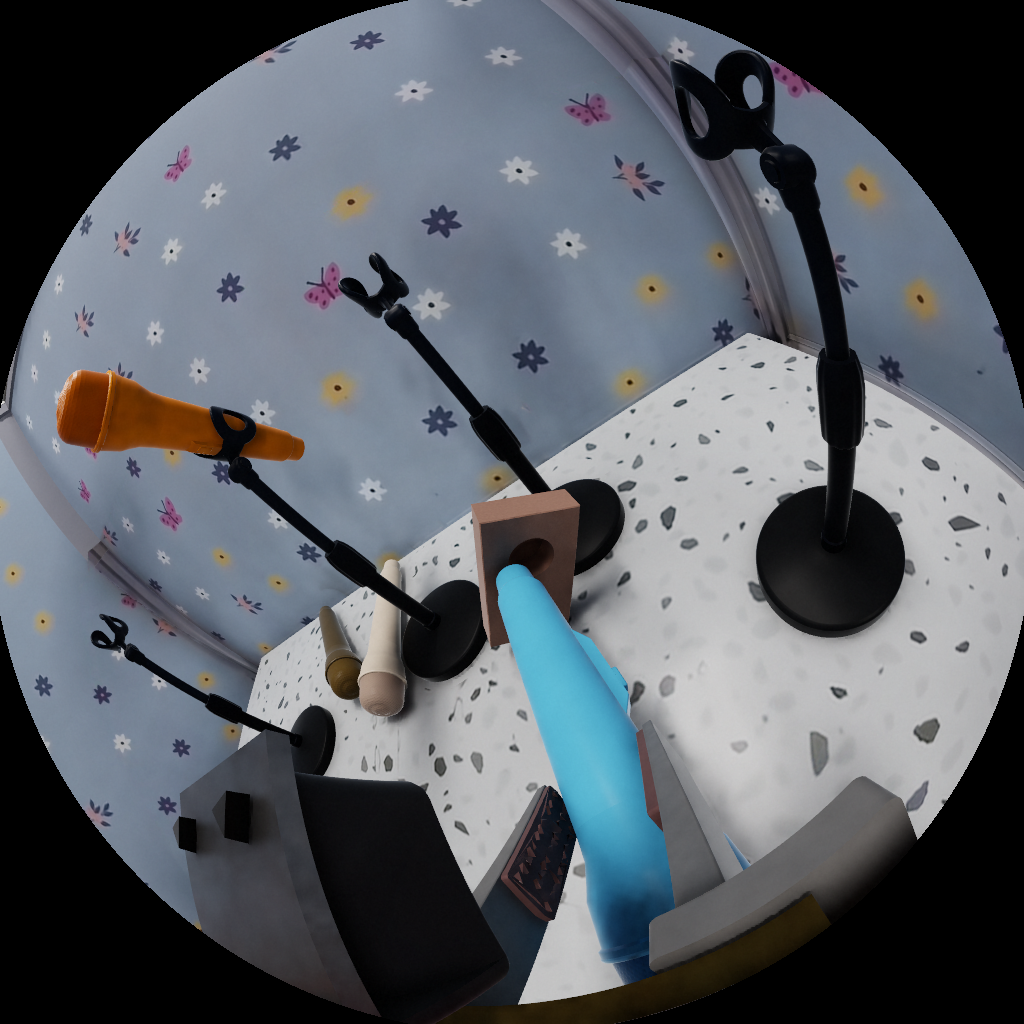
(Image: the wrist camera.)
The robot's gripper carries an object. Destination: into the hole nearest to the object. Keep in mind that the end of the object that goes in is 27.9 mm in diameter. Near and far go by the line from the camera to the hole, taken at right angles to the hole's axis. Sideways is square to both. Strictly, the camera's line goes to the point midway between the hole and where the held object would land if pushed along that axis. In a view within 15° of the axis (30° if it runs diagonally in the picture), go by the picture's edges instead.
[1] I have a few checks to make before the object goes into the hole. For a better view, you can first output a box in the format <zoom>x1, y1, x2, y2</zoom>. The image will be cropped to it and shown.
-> <zoom>440, 490, 640, 690</zoom>
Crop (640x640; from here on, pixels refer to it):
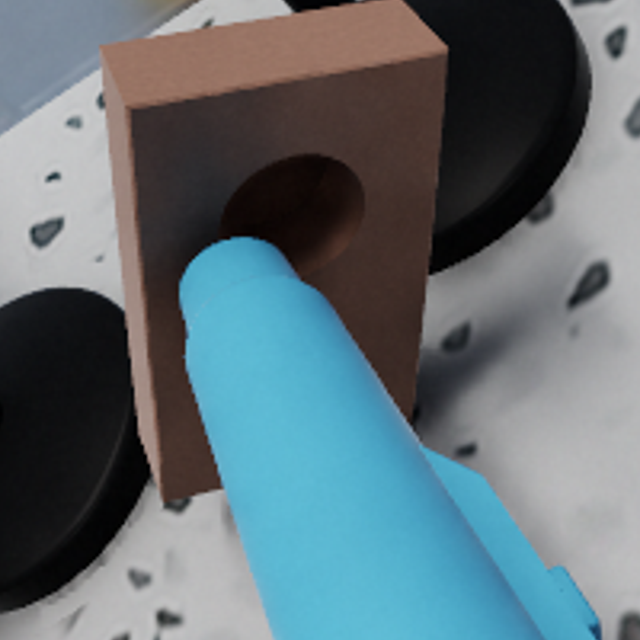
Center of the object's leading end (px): (234, 284)
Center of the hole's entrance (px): (293, 220)
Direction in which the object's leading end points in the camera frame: [-0.24, -0.35, 0.90]
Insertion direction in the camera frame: [-0.29, -0.47, 0.83]
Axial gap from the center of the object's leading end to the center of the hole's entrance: 6.0 mm
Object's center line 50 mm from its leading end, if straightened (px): (322, 466)
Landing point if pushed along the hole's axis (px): (225, 265)
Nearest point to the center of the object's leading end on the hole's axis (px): (303, 237)
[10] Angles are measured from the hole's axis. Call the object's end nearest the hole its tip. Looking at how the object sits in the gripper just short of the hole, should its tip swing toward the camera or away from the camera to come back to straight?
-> Its tip should swing 9° toward the camera.
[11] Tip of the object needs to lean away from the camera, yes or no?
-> No
